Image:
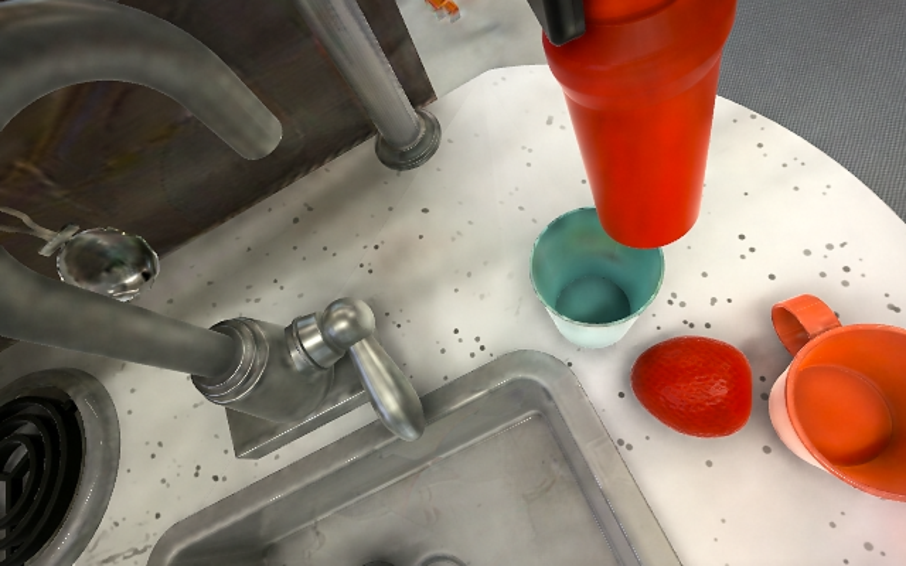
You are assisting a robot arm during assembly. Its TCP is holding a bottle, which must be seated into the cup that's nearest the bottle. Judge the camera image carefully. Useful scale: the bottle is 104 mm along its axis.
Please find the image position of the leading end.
(647, 210)
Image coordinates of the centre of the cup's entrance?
(594, 263)
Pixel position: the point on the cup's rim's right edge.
(661, 272)
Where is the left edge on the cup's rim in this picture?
(533, 255)
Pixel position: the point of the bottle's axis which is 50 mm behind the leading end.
(638, 96)
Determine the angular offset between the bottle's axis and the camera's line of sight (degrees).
34.4°
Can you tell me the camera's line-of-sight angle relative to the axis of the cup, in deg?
21.0°
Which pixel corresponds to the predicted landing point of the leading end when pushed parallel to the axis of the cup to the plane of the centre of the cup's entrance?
(641, 232)
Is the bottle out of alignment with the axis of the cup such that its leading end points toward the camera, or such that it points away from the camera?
Toward
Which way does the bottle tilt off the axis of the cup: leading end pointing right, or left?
Right
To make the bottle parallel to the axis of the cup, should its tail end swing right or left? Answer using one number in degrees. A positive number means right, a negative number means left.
9.5
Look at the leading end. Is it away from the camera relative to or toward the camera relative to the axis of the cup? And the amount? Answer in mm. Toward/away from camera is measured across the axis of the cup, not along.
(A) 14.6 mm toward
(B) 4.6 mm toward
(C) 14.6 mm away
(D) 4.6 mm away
C
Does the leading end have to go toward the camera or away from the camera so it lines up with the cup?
Toward
